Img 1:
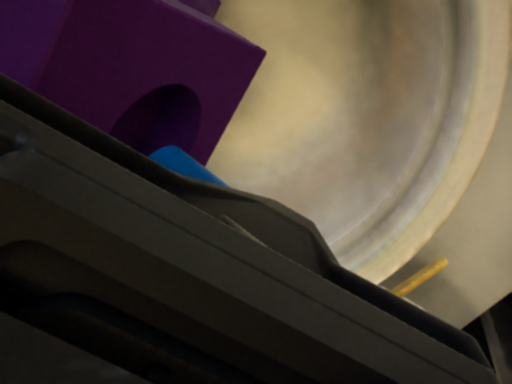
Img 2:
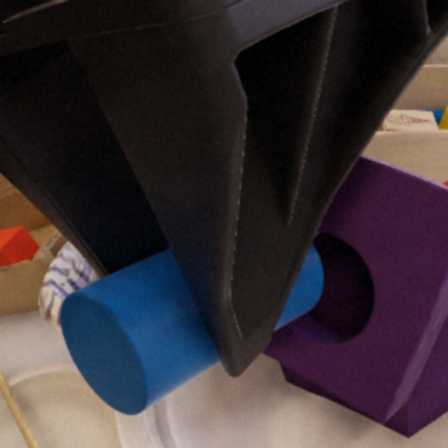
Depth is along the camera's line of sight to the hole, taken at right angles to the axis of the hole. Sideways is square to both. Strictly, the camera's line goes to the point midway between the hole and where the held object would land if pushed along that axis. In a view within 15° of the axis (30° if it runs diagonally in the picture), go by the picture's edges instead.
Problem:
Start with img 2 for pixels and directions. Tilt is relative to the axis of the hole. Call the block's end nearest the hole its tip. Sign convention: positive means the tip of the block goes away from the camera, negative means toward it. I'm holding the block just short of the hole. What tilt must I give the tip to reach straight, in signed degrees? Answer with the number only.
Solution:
10
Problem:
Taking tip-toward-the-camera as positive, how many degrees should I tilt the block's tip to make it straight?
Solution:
-10 degrees
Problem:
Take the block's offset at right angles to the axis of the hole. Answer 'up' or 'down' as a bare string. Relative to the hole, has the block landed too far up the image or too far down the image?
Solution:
up
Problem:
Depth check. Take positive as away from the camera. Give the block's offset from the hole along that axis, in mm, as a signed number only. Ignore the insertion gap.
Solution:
+7
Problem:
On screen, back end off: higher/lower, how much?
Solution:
Lower, 7°
